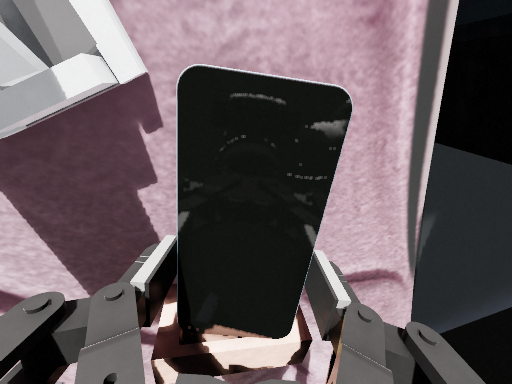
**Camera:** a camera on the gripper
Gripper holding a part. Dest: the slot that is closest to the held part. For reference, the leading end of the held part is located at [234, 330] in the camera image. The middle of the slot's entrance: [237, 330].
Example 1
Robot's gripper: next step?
Tilt the part's tail end 7° to the near side, pivoting on its leading end. Roll it 10° counterclockwise, as seen from its tail end. Shift the part 2.4 mm right and 0.5 mm to the far side. Then guide it straight in.
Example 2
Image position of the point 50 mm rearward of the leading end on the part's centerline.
[242, 269]
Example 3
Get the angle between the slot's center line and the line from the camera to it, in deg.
28°
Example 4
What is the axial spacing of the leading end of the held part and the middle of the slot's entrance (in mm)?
0.5 mm
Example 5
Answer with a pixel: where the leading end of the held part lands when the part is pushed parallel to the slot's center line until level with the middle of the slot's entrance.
[234, 331]
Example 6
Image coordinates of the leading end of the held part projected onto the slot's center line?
[237, 330]
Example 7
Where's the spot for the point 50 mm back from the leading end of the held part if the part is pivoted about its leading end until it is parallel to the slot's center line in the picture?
[241, 278]
